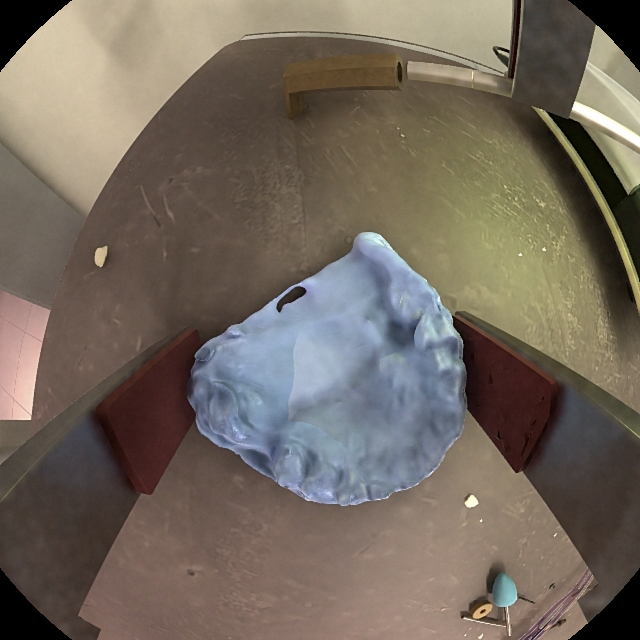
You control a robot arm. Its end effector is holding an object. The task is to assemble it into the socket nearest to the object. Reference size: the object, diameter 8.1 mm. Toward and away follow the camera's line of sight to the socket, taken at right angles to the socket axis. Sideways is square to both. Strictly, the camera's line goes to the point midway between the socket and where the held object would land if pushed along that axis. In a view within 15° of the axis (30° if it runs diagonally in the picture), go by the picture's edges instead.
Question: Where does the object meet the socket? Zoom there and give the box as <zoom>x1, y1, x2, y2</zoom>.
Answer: <zoom>360, 10, 480, 130</zoom>
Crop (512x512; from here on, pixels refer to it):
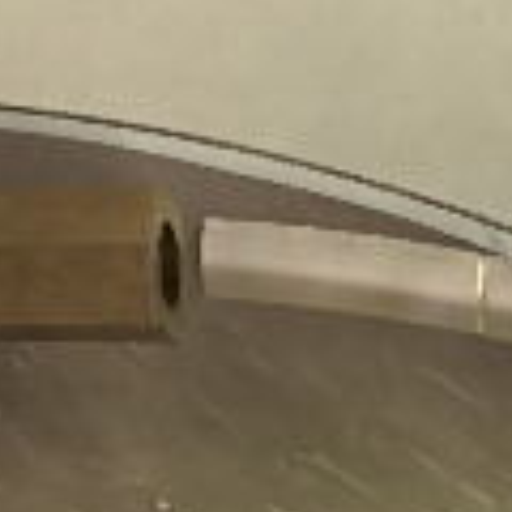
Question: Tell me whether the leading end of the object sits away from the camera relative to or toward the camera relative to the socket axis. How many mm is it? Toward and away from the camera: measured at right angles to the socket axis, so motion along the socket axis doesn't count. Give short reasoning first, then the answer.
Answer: Leading end at x=200, y=257, socket at x=170, y=266
Gap along the axis ≈ 4.2 mm
Pushed straight in, it lands at x=155, y=255
Its miss has a component of 13.8 px toward the camera
Scale that way ≈ 2.23 px/mm
Offset = 13.8 / 2.23 = 6.2 mm
Answer: 6.2 mm toward
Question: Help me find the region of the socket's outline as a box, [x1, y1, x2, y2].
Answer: [158, 221, 180, 311]
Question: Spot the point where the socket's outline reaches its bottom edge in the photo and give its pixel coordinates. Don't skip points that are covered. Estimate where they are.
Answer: x=173, y=312
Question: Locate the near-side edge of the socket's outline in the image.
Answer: x=159, y=266
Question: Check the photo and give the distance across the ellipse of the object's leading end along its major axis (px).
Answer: 77
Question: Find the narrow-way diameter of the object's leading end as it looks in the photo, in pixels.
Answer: 15
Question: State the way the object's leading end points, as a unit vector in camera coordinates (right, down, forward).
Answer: [-0.90, -0.27, 0.34]
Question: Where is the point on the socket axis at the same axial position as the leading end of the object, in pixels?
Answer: x=213, y=268
